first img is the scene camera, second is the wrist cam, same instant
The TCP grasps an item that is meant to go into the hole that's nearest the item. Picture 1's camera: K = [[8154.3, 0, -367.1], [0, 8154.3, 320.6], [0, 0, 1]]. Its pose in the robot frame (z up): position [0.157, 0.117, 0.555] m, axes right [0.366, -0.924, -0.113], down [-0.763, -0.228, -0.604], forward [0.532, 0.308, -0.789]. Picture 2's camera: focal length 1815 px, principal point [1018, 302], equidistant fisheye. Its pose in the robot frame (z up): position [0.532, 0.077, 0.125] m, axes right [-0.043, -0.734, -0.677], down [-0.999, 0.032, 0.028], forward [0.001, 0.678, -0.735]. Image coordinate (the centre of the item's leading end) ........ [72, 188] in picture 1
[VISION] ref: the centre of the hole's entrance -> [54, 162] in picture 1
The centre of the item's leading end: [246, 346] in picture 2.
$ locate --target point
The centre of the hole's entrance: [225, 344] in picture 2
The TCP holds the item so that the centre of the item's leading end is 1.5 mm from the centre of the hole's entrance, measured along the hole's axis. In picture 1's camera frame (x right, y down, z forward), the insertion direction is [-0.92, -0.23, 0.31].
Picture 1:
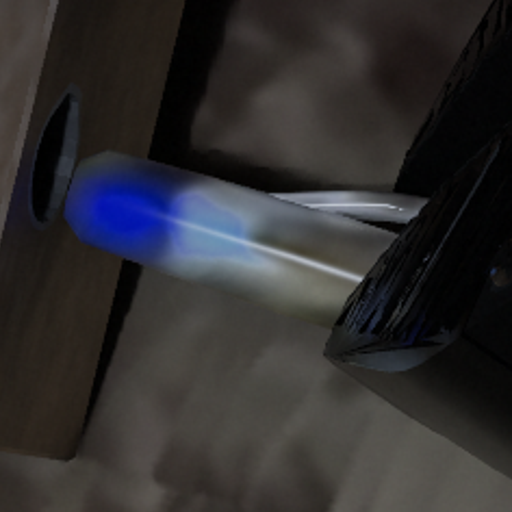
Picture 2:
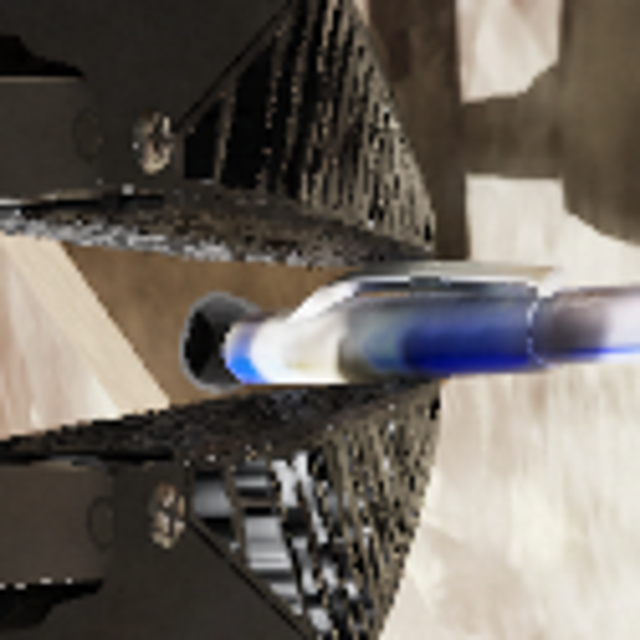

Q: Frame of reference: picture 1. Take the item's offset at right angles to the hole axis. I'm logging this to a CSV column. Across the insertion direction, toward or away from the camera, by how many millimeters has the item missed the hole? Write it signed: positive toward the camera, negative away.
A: -1.7
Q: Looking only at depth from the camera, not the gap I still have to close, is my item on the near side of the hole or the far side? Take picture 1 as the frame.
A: It's on the far side.
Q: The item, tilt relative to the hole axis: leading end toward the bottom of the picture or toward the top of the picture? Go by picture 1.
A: up
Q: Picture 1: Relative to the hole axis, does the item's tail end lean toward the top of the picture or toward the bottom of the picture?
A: down
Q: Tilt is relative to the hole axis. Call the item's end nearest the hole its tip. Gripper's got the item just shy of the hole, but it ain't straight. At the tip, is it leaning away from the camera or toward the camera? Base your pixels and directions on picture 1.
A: Toward
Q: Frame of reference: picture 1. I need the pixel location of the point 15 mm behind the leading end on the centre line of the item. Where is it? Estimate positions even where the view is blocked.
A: [247, 245]
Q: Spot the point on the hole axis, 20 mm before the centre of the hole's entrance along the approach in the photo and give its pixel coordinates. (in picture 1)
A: [288, 218]
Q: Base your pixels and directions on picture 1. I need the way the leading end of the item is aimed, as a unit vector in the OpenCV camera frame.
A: [-0.93, -0.31, 0.18]
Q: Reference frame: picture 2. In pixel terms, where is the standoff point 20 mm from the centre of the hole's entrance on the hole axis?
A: [289, 342]
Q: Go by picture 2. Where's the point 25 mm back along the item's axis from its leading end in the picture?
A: [360, 340]
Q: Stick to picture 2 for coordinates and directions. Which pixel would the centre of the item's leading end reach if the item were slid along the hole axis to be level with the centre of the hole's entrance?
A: [242, 346]
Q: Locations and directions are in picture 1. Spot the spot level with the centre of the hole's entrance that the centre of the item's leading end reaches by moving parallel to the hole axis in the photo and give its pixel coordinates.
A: [55, 184]
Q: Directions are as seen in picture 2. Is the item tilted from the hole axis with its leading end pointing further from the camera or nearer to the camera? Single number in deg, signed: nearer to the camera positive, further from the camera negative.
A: 9
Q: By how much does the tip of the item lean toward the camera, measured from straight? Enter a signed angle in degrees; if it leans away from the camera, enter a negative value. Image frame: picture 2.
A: 9°
